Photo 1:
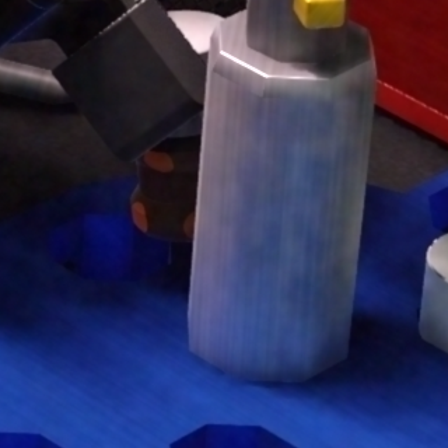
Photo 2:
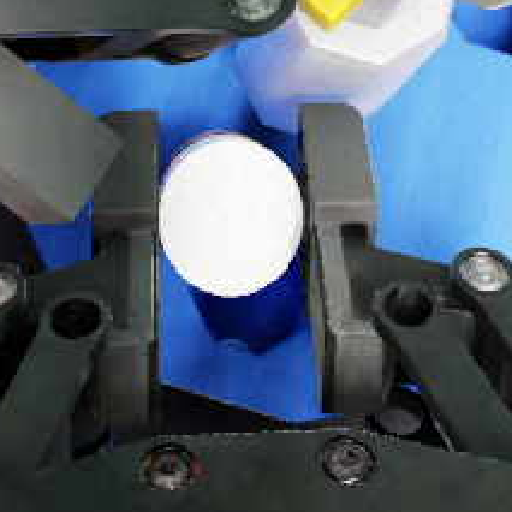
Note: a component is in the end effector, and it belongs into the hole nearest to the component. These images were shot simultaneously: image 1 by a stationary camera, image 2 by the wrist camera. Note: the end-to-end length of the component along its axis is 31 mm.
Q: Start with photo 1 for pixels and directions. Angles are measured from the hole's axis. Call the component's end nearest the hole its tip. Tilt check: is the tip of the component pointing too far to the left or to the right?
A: right

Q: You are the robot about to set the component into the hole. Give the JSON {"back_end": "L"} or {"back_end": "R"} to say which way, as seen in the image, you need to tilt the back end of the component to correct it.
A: {"back_end": "R"}

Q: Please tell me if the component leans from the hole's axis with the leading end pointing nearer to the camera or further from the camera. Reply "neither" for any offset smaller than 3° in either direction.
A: nearer

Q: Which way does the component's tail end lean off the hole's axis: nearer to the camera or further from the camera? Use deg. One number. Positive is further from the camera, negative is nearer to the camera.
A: 6
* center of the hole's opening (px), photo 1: (110, 247)
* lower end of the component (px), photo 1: (191, 220)
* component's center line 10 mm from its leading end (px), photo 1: (185, 160)
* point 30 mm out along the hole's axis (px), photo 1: (121, 78)
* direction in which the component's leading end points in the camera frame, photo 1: [0.08, 0.89, 0.45]
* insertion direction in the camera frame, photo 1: [-0.08, 0.83, 0.55]
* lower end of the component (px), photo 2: (220, 196)
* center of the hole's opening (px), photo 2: (256, 280)
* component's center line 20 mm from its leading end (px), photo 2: (227, 208)
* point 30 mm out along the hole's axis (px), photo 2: (279, 263)
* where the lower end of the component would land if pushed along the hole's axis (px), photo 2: (218, 201)
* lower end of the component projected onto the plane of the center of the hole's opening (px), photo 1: (189, 251)
